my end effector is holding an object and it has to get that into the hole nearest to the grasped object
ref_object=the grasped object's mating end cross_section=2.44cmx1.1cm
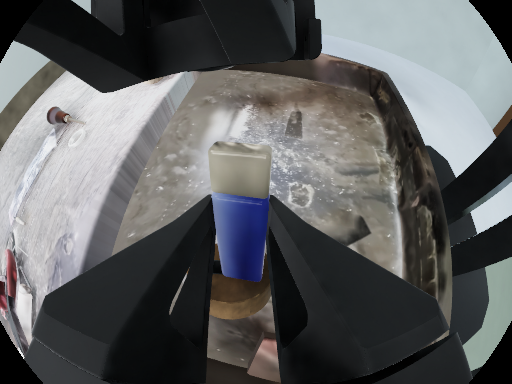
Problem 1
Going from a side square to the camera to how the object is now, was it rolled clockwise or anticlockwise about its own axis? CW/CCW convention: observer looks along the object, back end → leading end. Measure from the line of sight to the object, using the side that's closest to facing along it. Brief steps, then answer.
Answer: Across its leading end, its midline runs from (224, 270) to (261, 276)
Square to the camera, that would run from (223, 273) to (261, 273)
So it's rolled about 12° clockwise
So: Clockwise
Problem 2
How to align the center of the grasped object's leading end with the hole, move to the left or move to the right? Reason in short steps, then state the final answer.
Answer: Leading end at (242, 273), hole at (230, 267)
Gap along the axis ≈ 1.1 mm
Pushed straight in, it lands at (242, 274)
Its miss has a component of 12.0 px to the right
Scale that way ≈ 1.59 px/mm
Offset = 12.0 / 1.59 = 7.5 mm
So: Left
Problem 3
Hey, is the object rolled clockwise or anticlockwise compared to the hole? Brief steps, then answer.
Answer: Across its leading end, its midline runs from (224, 270) to (261, 276)
Matched to the hole, that would run from (223, 273) to (261, 273)
So it's rolled about 11° clockwise
So: Clockwise
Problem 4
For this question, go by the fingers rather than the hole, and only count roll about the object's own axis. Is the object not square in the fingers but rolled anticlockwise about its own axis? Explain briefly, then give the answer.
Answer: Across its leading end, its midline runs from (224, 270) to (261, 276)
Square in the fingers, that would run from (223, 273) to (261, 273)
So it's rolled about 12° clockwise
So: No
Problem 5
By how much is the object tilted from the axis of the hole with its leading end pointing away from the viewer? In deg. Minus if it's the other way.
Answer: +10
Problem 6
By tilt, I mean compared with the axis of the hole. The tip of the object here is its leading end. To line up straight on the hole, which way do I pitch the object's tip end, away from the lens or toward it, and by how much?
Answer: Toward the lens, 10°
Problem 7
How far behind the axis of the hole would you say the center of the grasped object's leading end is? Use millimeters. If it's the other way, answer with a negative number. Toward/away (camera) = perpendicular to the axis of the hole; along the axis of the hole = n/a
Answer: -7.1
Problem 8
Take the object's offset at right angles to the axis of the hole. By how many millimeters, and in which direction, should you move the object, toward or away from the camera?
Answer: 7.1 mm away from the camera
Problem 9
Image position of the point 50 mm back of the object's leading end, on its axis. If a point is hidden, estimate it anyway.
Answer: (242, 210)
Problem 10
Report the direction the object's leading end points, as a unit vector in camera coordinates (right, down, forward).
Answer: [-0.05, 0.83, 0.55]
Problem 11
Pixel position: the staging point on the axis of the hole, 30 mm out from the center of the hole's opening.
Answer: (227, 229)
